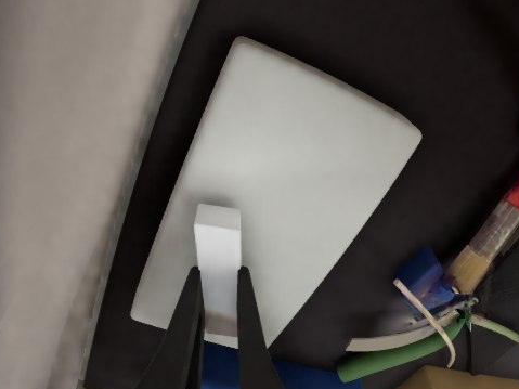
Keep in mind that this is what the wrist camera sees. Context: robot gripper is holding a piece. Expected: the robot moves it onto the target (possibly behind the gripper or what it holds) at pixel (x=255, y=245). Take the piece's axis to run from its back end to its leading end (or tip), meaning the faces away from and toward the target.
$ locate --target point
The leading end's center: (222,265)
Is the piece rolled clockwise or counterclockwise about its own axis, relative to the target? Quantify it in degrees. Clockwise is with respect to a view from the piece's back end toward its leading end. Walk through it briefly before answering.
Across its leading end, its midline runs from (203,264) to (241,264)
Matched to the target, that would run from (204,258) to (239,270)
So it's rolled about 24° counterclockwise
=> Counterclockwise, 24 deg
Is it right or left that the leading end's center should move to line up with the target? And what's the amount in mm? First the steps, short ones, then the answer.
Leading end at (222,265), target at (255,245)
Gap along the axis ≈ 5.1 mm
Pushed straight on, it lands at (222,256)
Its miss has a component of 33.0 px left
Scale that way ≈ 2.64 px/mm
Offset = 33.0 / 2.64 = 12.5 mm
=> Right, 12.5 mm
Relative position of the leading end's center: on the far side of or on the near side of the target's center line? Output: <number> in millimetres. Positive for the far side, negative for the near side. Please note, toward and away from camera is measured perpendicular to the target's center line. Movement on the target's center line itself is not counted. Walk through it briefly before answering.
Leading end at (222,265), target at (255,245)
Gap along the axis ≈ 5.1 mm
Pushed straight on, it lands at (222,256)
Its miss has a component of 10.7 px to the far side
Scale that way ≈ 2.04 px/mm
Offset = 10.7 / 2.04 = 5.2 mm
=> 5.2
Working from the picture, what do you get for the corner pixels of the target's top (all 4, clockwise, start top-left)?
(238,42), (425,136), (262,356), (129,320)
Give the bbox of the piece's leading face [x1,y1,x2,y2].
[198, 202, 241, 314]
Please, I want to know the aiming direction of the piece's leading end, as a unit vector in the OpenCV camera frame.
[0.06, -0.56, 0.83]
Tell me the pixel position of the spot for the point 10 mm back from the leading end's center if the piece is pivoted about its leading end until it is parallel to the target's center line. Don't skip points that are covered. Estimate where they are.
(221,283)
